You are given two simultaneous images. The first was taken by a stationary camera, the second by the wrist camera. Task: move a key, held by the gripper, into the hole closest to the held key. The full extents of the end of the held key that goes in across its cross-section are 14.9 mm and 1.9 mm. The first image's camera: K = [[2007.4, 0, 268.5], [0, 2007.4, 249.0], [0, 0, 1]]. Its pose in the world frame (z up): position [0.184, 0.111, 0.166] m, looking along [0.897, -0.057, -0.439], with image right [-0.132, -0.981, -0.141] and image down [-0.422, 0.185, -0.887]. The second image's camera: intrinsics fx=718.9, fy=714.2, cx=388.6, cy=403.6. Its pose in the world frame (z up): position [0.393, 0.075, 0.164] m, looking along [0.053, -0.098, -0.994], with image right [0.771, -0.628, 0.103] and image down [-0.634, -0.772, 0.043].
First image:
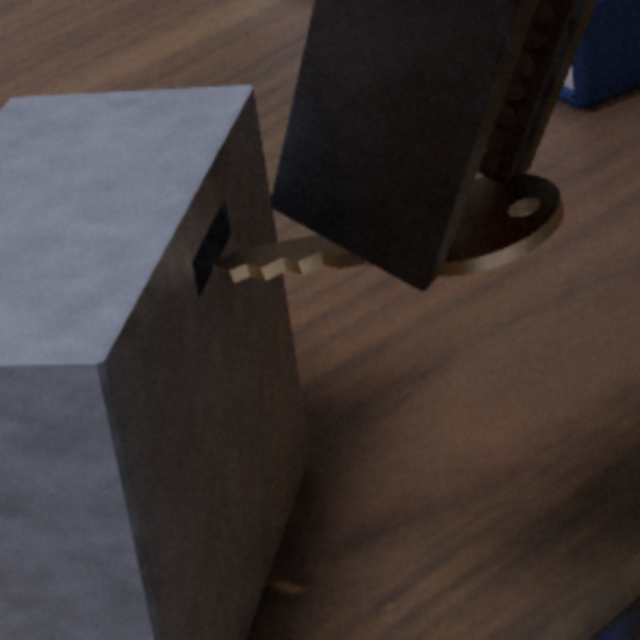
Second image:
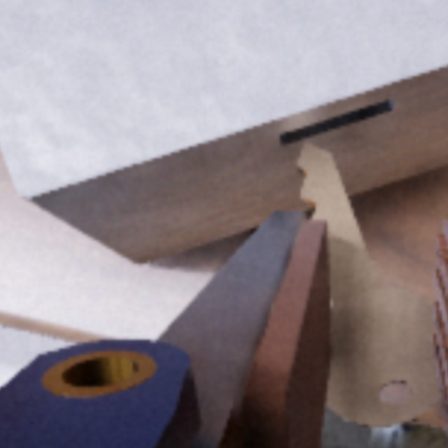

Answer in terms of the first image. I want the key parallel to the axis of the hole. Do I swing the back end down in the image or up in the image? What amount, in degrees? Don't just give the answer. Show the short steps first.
Leading end at (214, 270)
30 mm back along its center line: (438, 230)
If it were straight, that would be at (446, 263)
The difference has a component of 33.5 px up in the image
At about 8.1 px/mm, that's 33.5 / 8.1 = 4.1 mm
Its back end leans asin(4.1 / 30) = 8° that way, so its leading end points down in the image
Answer: 8 degrees down
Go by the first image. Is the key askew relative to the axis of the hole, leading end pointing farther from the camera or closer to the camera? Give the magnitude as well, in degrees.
5 degrees farther
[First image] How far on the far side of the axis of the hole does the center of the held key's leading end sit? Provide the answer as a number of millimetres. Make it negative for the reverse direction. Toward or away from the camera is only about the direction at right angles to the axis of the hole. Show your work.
The first image: leading end at (214, 270), hole at (212, 247)
The second image: leading end at (307, 144), hole at (337, 122)
Let g be the gap along the axis, d the offset away from the first image's camera, and s the offset downward in the first image
s ≈ 3.0 mm
In the first image it looks 0.2 mm out along the axis: 0.96 g + 0.28 d = 0.2
In the second image it looks -5.5 mm across the axis (right is positive): 0.81 d - 0.58 s = -5.5
Solving: g = 1.6 mm, d = -4.6 mm
Answer: -4.6
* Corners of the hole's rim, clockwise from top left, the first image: (225, 197), (231, 233), (198, 299), (192, 262)
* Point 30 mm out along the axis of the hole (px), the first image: (440, 240)
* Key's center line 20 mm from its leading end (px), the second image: (348, 264)
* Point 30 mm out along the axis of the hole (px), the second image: (402, 308)
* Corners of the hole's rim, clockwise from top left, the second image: (279, 134), (396, 97), (392, 110), (281, 146)
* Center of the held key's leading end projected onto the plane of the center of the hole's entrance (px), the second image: (303, 134)
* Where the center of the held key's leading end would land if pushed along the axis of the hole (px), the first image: (203, 270)
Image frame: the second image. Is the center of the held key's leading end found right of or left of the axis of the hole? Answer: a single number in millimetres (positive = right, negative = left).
-5.5
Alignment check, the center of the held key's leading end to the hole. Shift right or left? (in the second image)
Right
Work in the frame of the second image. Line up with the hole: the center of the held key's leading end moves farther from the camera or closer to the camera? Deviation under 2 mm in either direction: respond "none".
none
